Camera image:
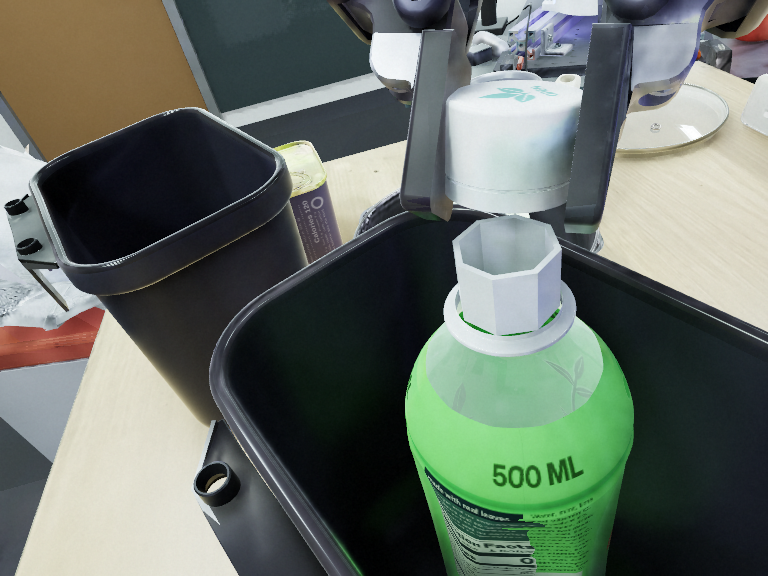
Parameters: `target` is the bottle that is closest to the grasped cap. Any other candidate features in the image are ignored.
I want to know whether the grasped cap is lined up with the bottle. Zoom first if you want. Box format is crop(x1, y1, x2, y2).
crop(320, 10, 640, 330)
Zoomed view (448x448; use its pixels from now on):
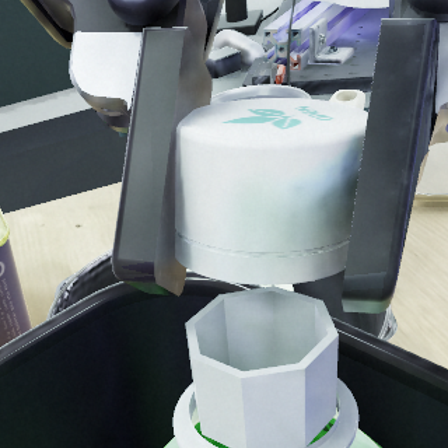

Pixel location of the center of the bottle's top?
(258, 328)

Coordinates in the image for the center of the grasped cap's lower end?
(263, 249)

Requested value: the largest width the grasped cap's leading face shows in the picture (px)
185

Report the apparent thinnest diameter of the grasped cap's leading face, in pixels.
68

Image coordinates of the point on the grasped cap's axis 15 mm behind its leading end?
(269, 156)

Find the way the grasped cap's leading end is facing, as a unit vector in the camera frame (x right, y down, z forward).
[0.06, 0.85, 0.53]

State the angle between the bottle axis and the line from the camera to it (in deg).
53

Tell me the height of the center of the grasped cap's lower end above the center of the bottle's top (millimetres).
8.4

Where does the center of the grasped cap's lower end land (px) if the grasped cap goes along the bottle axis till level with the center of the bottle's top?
(265, 291)

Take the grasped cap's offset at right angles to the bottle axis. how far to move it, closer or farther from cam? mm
closer, 10.5 mm

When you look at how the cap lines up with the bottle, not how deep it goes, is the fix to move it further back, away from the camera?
No

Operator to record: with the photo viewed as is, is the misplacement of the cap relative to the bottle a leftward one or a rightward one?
Rightward

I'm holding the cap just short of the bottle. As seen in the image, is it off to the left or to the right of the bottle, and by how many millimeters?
To the right, 1.4 mm

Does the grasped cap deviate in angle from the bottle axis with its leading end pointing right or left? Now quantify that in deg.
6° left

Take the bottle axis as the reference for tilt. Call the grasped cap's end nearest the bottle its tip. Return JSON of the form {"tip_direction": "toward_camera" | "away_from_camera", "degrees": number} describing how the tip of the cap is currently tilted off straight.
{"tip_direction": "toward_camera", "degrees": 10}

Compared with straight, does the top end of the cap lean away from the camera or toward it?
away
